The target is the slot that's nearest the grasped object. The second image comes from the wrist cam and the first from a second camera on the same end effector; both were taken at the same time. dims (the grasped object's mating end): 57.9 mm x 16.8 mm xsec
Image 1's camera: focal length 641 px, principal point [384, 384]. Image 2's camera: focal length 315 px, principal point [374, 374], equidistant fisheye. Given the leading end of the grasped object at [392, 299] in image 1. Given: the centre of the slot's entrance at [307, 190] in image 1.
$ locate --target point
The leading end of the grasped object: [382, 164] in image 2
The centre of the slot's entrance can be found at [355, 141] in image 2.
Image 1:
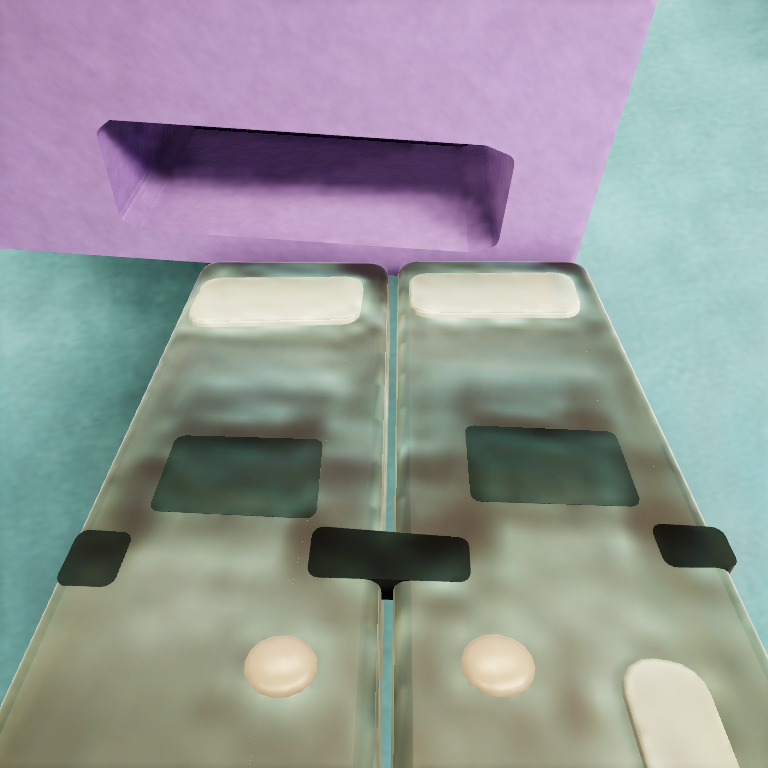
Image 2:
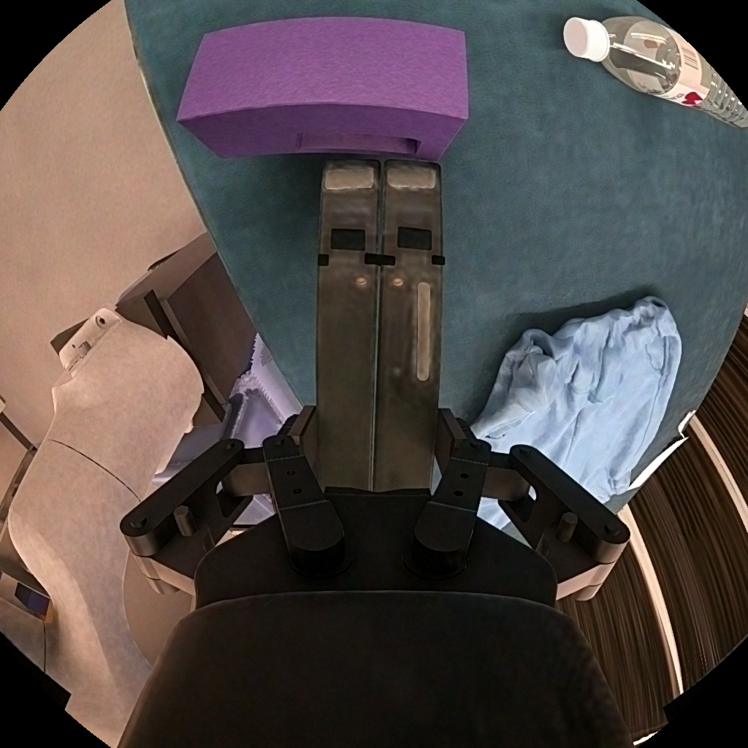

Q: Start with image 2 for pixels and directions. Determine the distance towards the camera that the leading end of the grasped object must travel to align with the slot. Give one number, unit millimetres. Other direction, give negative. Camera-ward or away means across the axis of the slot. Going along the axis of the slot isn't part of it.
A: 15.1

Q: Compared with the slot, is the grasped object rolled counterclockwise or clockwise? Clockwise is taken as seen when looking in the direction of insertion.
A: Counterclockwise

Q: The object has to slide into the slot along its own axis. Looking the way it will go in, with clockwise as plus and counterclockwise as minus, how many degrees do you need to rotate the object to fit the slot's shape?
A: +4°

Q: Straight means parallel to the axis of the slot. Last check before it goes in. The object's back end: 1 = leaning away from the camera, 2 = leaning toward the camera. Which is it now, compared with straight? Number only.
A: 2

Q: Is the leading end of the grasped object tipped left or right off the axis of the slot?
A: Left

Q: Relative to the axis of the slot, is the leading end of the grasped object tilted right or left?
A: Left
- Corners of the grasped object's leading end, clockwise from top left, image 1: [207, 257], [580, 256], [564, 337], [223, 337]
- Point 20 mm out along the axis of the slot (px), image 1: [285, 273]
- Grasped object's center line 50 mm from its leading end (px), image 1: [387, 571]
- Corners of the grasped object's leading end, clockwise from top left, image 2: [324, 157], [440, 161], [435, 174], [328, 171]
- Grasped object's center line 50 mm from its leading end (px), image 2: [379, 256]
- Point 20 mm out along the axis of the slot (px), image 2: [352, 179]
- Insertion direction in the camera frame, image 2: [0.06, -0.96, -0.27]
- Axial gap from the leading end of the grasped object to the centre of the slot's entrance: 5.1 mm
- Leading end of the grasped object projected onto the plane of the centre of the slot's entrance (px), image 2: [382, 156]
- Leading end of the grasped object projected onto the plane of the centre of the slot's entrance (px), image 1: [394, 279]

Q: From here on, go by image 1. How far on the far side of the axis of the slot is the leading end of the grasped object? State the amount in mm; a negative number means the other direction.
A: 13.3

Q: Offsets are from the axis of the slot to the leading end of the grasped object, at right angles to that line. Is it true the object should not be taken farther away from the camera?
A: Yes
